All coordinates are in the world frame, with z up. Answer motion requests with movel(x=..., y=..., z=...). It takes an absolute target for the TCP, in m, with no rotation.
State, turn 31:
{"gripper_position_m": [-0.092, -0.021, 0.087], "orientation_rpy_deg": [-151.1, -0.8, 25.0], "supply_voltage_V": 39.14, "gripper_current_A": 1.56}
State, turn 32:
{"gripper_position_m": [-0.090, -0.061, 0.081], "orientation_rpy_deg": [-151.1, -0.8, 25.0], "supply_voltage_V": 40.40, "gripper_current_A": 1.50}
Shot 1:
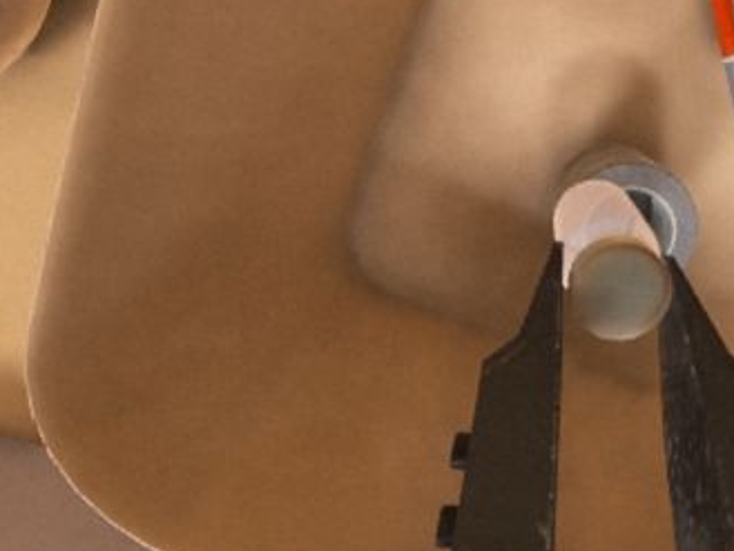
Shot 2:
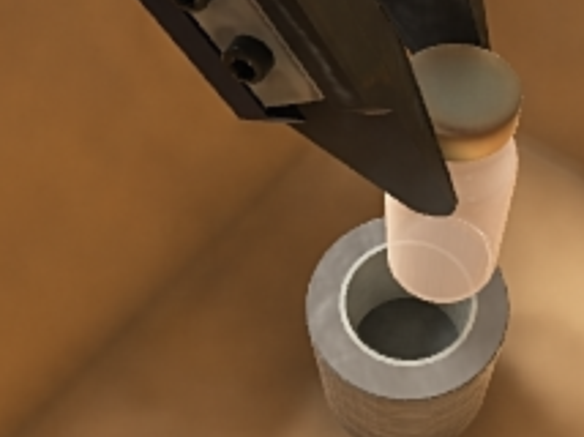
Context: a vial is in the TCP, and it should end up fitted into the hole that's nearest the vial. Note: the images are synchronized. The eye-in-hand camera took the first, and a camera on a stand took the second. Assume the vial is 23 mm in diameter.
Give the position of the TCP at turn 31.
[-0.092, -0.021, 0.087]
